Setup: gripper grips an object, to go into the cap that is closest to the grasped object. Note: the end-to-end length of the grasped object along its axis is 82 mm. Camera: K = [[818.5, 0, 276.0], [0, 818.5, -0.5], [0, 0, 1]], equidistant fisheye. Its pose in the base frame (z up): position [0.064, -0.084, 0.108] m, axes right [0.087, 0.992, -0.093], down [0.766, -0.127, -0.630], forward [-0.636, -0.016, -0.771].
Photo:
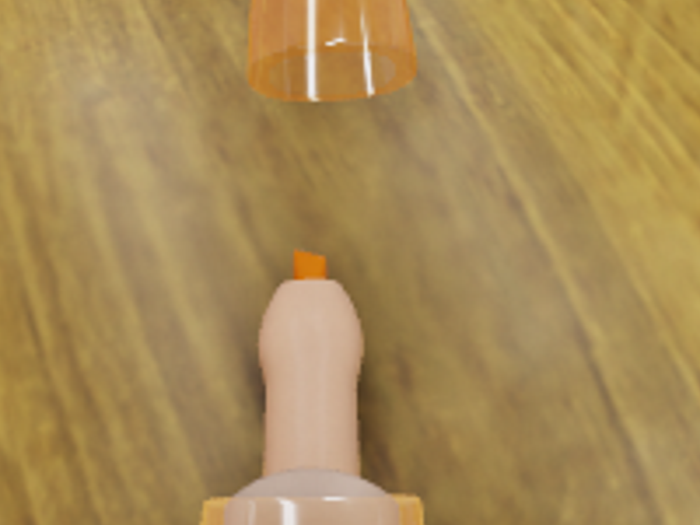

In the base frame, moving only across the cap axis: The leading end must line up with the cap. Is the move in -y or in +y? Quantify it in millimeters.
+y, 4.3 mm
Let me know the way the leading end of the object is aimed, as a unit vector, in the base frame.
[-1.00, 0.09, -0.03]
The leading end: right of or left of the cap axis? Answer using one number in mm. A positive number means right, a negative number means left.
-4.3
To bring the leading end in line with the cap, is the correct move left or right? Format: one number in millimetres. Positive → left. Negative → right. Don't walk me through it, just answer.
-4.3
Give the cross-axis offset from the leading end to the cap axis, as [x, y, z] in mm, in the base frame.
[0.3, 4.3, 2.4]
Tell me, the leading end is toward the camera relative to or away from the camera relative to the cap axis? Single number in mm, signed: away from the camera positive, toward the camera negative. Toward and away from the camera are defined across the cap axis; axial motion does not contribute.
2.5
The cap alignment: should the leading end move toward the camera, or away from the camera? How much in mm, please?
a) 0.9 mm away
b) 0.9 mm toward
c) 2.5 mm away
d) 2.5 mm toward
d
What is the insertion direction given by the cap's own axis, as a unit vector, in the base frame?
[-1.00, 0.08, 0.00]
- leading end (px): x=309, y=250
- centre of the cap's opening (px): x=331, y=74
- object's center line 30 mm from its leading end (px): x=312, y=475
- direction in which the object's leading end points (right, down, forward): [0.01, -0.76, 0.66]
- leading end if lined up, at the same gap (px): x=341, y=242
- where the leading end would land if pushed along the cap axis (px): x=303, y=85
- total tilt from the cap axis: 2°
